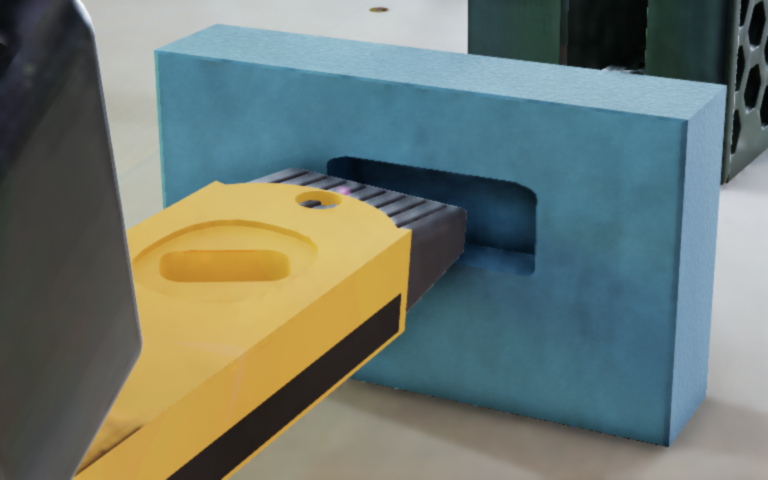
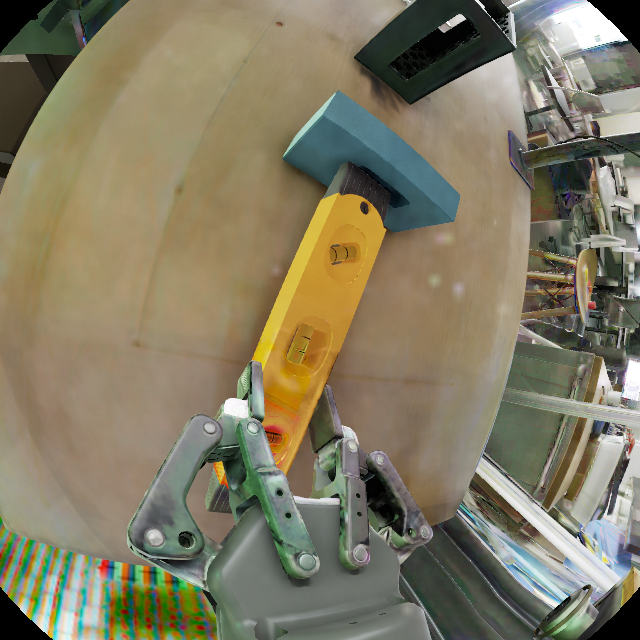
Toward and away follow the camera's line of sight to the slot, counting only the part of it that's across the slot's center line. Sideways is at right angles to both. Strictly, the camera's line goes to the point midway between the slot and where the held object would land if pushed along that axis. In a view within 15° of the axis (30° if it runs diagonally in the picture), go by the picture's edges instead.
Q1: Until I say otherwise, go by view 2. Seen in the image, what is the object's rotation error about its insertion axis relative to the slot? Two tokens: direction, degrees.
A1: clockwise 4
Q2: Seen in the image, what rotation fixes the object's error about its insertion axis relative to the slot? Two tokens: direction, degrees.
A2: anticlockwise 4
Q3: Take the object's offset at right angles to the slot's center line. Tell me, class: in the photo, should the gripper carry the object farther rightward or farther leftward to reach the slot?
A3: It should carry it farther rightward.
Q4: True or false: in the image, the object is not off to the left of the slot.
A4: False
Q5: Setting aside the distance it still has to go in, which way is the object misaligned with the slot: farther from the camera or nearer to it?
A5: Nearer
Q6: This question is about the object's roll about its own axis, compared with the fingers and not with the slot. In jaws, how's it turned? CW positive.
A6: +5°
